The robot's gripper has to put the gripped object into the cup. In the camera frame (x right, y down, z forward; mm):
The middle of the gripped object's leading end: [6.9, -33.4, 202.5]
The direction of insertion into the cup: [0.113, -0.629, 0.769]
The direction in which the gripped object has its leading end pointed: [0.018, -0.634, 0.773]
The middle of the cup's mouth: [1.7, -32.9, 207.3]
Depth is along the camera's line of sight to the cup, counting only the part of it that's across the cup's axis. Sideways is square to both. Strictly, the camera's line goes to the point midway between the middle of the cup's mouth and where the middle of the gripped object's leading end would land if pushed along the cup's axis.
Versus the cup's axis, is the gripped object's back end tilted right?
yes

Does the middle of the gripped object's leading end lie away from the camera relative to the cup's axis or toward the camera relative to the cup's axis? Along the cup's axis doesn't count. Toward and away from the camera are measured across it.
toward

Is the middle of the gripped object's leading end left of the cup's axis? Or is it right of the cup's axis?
right
